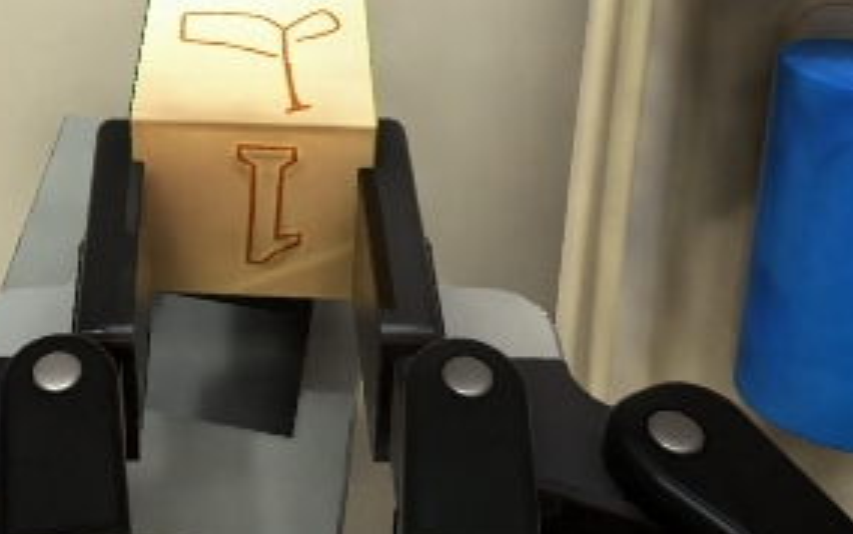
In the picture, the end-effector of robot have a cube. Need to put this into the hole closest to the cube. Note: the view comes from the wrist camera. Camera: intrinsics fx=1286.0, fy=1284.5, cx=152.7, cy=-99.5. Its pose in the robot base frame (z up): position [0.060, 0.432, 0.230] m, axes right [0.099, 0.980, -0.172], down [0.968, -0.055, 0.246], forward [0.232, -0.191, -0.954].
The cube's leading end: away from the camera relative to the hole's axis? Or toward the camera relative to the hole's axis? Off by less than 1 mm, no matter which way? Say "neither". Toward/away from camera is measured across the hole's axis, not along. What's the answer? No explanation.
Away
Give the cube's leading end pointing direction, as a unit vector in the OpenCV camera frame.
[0.04, 0.87, 0.50]
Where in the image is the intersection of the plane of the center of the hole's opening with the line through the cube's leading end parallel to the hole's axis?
x=255, y=304
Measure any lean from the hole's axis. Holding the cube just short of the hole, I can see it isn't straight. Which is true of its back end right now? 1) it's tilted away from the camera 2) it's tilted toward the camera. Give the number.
1
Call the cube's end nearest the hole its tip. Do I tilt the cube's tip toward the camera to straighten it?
No.
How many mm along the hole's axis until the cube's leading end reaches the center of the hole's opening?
21.3 mm
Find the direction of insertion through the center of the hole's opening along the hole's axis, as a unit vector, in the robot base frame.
[0.90, -0.11, -0.42]
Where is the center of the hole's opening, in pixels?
x=205, y=322
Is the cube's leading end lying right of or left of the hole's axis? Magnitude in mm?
Right, 7.6 mm
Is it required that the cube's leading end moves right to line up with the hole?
No
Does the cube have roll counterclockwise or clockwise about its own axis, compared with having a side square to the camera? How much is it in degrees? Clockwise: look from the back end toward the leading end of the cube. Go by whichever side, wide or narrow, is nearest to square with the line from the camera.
Clockwise, 2°
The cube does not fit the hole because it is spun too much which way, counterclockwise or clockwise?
counterclockwise
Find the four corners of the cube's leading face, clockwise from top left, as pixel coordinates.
x=159, y=143, x=357, y=150, x=367, y=302, x=139, y=293
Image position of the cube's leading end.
x=254, y=217
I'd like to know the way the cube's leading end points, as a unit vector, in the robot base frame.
[0.96, -0.10, -0.27]
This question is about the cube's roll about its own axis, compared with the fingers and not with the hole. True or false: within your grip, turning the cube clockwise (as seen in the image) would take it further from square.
True
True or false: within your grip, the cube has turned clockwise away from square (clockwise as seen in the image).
True
